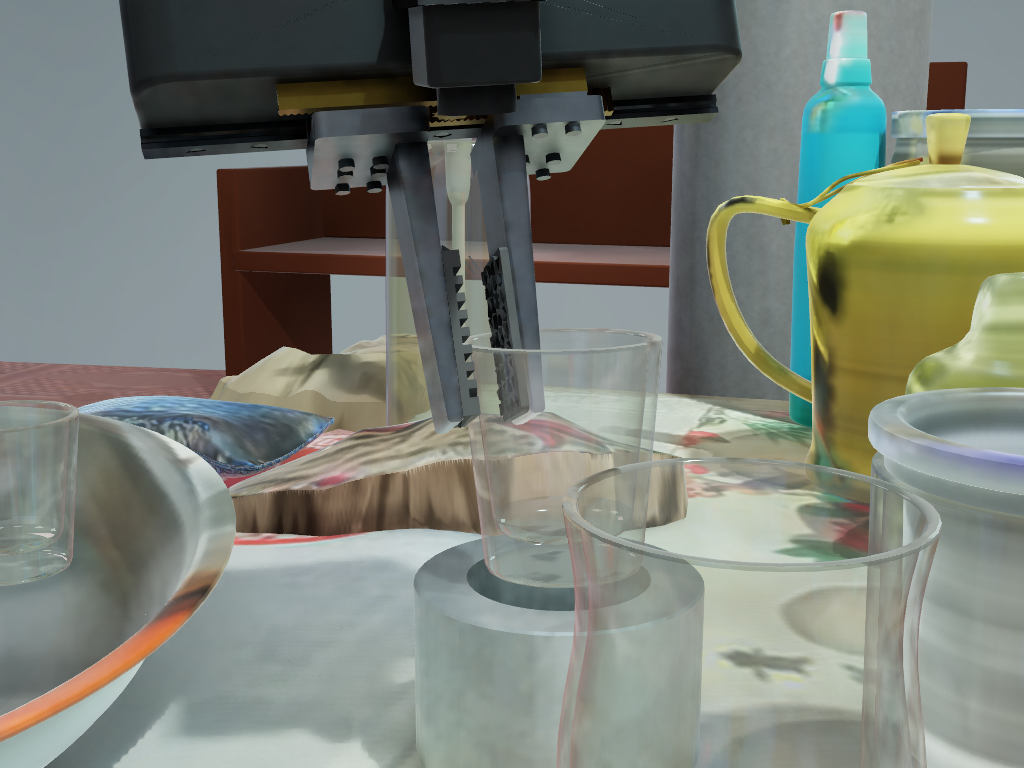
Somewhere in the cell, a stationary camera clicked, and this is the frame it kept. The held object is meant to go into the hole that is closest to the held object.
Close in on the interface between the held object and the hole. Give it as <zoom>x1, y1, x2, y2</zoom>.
<zoom>340, 240, 810, 710</zoom>
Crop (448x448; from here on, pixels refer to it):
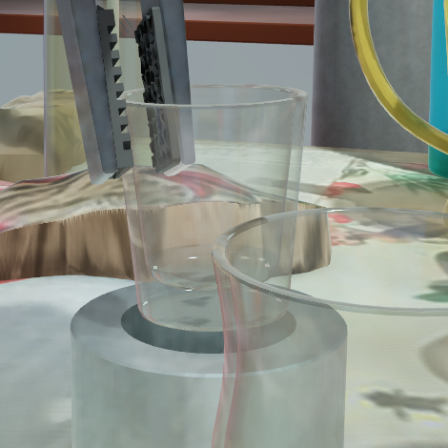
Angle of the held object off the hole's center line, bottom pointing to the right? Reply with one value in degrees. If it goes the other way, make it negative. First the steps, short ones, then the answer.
Bottom at x=213, y=310
50 mm back along its center line: x=209, y=116
If it were straight, that would be at x=215, y=118
The difference has a component of 5.2 px to the left
At about 4.04 px/mm, that's 5.2 / 4.04 = 1.3 mm
Its upper end leans asin(1.3 / 50) = 1° that way, so its bottom points to the right
Final answer: +1
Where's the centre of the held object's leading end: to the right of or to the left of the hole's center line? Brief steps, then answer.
Bottom at x=213, y=310, hole at x=208, y=320
Gap along the axis ≈ 3.1 mm
Pushed straight in, it lands at x=213, y=322
Its miss has a component of 4.8 px to the right
Scale that way ≈ 3.9 px/mm
Offset = 4.8 / 3.9 = 1.2 mm
Final answer: right
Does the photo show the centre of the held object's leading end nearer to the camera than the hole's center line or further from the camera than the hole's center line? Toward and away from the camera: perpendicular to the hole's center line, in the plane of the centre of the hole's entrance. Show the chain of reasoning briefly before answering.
Bottom at x=213, y=310, hole at x=208, y=320
Gap along the axis ≈ 3.1 mm
Pushed straight in, it lands at x=213, y=322
Its miss has a component of 1.9 px nearer to the camera
Scale that way ≈ 1.37 px/mm
Offset = 1.9 / 1.37 = 1.4 mm
Final answer: nearer
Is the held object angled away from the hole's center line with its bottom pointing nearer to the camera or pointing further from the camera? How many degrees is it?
3° nearer
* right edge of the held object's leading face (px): x=287, y=310
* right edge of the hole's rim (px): x=296, y=321
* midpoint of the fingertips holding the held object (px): x=141, y=170
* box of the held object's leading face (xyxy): [138, 290, 287, 334]
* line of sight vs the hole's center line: 70°
